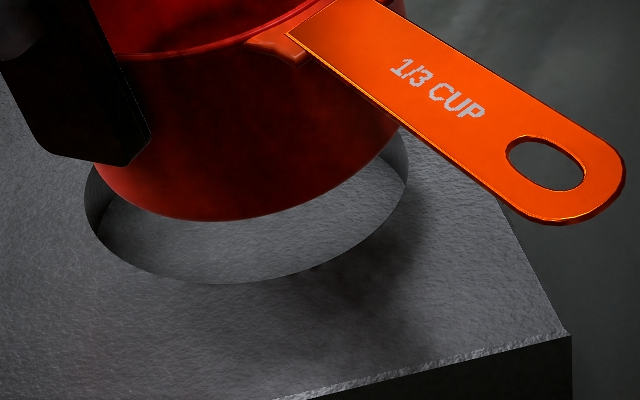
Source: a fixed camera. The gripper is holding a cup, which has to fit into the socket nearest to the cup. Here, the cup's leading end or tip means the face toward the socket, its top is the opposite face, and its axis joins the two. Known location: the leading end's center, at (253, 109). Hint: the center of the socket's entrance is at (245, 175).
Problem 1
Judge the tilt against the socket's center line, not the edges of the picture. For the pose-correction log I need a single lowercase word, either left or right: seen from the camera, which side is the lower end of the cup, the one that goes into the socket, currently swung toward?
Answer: right

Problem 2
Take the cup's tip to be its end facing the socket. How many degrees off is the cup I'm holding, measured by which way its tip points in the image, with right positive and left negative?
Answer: 7.4°

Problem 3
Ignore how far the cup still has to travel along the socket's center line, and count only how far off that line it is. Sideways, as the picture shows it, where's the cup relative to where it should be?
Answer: Too far right

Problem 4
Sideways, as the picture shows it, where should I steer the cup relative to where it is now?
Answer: Further left

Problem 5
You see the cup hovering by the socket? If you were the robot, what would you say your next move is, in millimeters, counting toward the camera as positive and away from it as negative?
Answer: -13.2 mm

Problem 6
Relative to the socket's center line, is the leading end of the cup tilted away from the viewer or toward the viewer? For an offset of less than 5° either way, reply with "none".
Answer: none
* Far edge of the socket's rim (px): (231, 84)
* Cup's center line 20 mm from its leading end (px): (225, 24)
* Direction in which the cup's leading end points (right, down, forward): [0.22, 0.71, 0.67]
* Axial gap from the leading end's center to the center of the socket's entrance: 24.5 mm
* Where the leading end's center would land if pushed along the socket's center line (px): (269, 213)
